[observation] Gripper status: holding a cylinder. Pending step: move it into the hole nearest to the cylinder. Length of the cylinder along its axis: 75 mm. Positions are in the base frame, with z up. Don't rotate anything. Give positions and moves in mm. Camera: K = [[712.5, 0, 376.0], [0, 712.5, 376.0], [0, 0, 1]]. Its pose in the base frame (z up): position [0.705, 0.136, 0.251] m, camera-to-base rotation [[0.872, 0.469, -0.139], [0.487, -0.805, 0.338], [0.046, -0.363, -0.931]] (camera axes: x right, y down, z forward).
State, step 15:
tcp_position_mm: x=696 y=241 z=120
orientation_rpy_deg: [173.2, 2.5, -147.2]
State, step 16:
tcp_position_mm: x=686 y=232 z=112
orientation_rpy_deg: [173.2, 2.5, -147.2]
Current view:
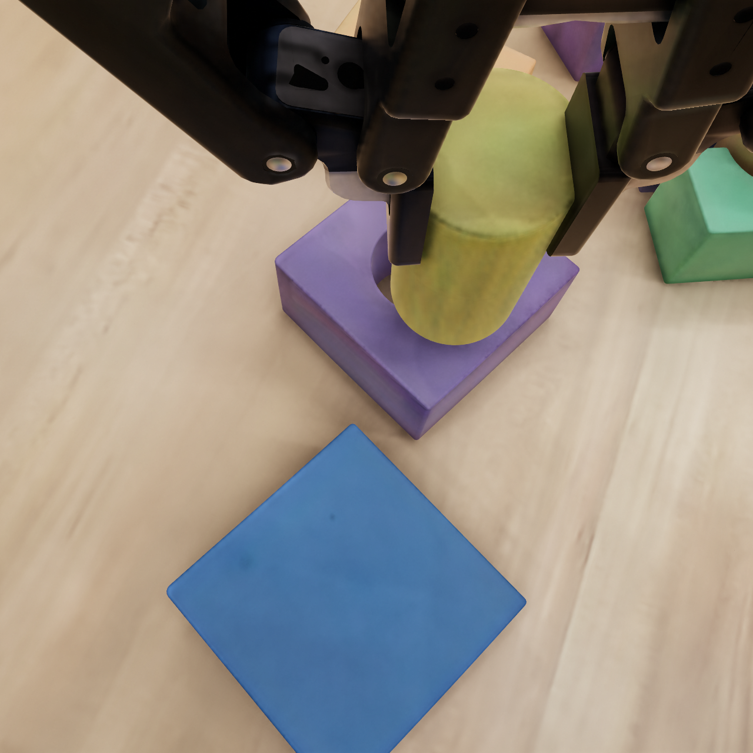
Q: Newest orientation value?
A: [173.2, 2.5, -147.2]
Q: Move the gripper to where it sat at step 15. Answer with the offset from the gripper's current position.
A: x=10 y=9 z=8
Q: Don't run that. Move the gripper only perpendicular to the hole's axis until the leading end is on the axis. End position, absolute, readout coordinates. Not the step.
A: x=672 y=248 z=112
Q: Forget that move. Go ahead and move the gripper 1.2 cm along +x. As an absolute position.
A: x=698 y=232 z=112
